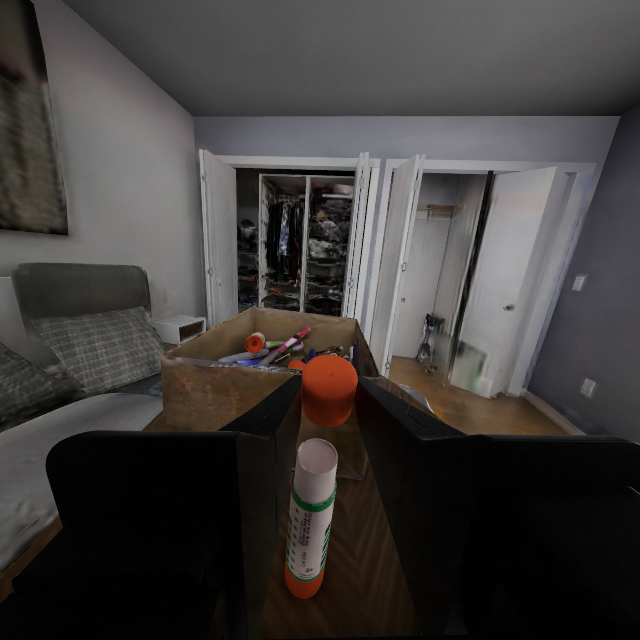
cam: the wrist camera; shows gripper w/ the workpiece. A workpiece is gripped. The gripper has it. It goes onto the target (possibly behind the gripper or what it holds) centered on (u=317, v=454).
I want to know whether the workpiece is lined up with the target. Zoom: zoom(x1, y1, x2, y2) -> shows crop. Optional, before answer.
zoom(240, 340, 420, 520)
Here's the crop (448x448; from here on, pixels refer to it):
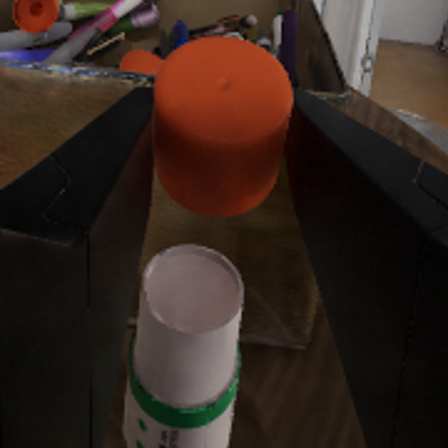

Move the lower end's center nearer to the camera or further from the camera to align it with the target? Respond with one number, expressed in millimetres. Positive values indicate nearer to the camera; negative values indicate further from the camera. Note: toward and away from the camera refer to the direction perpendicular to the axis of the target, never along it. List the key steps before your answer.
Lower end at [216, 155], target at [192, 284]
Gap along the axis ≈ 33.4 mm
Pushed straight on, it lands at [200, 285]
Its miss has a component of 1.2 px further from the camera
Scale that way ≈ 3.81 px/mm
Offset = 1.2 / 3.81 = 0.3 mm
So: 0.3

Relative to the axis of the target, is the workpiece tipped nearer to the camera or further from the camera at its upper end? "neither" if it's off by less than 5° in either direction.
Nearer
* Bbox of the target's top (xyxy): [141, 244, 243, 333]
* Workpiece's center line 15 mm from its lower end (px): [221, 111]
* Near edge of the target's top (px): [186, 333]
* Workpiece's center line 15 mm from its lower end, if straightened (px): [224, 91]
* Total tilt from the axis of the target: 22°
